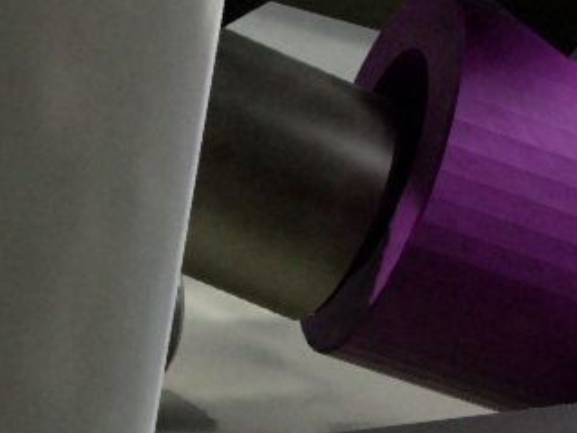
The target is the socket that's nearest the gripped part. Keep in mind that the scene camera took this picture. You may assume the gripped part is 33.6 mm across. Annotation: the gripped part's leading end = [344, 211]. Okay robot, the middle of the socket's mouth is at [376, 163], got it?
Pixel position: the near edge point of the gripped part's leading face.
[380, 224]
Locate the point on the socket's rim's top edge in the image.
[415, 47]
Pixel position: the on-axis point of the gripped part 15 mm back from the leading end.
[249, 170]
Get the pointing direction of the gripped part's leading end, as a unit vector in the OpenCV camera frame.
[0.89, 0.38, 0.26]
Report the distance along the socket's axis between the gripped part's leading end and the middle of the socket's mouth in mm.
2 mm
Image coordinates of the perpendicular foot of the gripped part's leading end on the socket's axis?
[361, 158]
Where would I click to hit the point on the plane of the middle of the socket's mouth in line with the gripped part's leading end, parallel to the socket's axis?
[359, 216]
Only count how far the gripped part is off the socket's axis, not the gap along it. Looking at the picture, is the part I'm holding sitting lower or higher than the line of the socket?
lower
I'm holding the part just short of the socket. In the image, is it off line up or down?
down
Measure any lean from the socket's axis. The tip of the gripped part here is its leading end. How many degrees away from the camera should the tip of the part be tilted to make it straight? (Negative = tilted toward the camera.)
-2°
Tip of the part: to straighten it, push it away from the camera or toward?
Toward
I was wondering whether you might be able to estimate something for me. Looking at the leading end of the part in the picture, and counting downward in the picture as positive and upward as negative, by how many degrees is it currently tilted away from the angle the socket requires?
+4°
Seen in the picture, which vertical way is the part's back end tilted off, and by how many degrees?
Up, 4°
